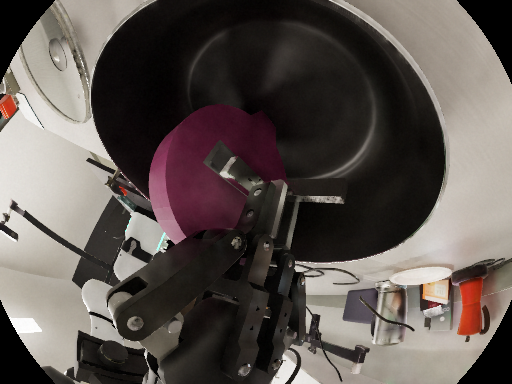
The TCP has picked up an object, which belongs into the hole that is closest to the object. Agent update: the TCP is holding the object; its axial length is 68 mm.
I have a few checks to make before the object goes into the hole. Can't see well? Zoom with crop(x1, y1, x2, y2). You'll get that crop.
crop(120, 100, 360, 340)
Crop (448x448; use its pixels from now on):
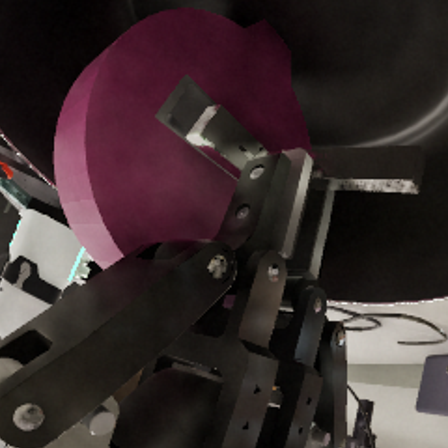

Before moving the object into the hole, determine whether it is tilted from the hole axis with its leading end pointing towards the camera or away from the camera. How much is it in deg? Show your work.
Leading end at (244, 167)
50 mm back along its center line: (361, 162)
If it were straight, that would be at (364, 145)
The difference has a component of 5.1 px towards the camera
At about 1.26 px/mm, that's 5.1 / 1.26 = 4.0 mm
Its back end leans asin(4.0 / 50) = 5° that way, so its leading end points away from the camera
=> Away, 5 degrees

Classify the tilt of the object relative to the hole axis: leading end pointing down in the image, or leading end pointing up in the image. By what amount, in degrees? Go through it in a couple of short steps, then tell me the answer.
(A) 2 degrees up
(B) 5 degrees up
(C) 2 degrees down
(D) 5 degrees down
Leading end at (244, 167)
50 mm back along its center line: (361, 162)
If it were straight, that would be at (364, 145)
The difference has a component of 15.2 px down in the image
At about 3.29 px/mm, that's 15.2 / 3.29 = 4.6 mm
Its back end leans asin(4.6 / 50) = 5° that way, so its leading end points up in the image
=> B

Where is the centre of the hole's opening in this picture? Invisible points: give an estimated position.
(232, 150)

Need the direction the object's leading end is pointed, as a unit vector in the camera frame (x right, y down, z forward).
[-0.71, 0.02, 0.70]
